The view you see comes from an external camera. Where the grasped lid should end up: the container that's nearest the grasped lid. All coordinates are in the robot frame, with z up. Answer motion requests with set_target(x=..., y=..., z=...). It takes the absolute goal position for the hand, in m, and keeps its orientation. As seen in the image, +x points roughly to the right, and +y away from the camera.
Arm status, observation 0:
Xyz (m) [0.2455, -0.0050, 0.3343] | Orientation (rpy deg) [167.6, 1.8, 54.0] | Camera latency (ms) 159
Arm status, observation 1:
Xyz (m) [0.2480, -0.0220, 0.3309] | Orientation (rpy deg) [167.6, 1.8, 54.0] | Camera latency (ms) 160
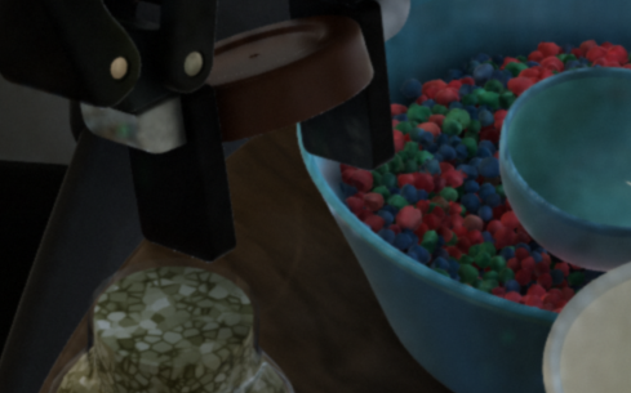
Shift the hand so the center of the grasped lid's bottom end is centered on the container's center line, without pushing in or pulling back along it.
set_target(x=0.2304, y=-0.0354, z=0.3309)
